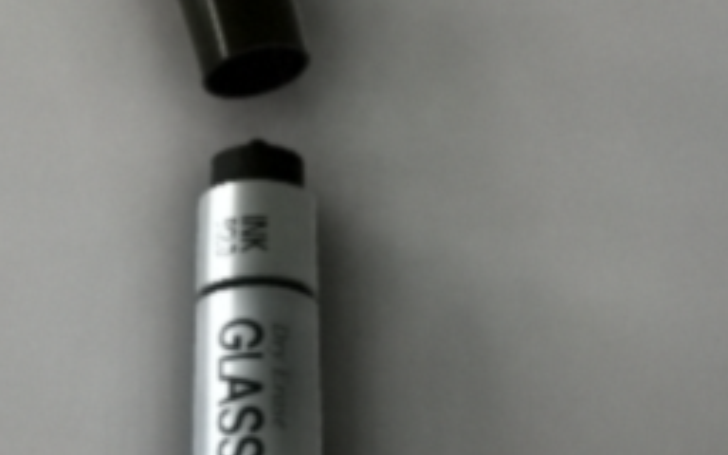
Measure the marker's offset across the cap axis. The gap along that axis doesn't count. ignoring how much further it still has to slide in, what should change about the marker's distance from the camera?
make it closer
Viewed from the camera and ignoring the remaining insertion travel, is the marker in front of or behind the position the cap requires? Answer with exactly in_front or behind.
behind
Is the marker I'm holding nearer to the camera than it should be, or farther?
It's farther than it should be.
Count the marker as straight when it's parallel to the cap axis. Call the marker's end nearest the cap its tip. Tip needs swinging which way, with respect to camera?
Toward the camera.
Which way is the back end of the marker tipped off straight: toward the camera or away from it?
The back end is tipped toward the camera.
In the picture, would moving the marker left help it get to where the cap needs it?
No
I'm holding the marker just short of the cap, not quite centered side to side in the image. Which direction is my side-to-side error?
Leftward.
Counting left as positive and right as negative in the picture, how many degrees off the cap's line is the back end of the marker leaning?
13°
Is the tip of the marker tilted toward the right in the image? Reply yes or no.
yes
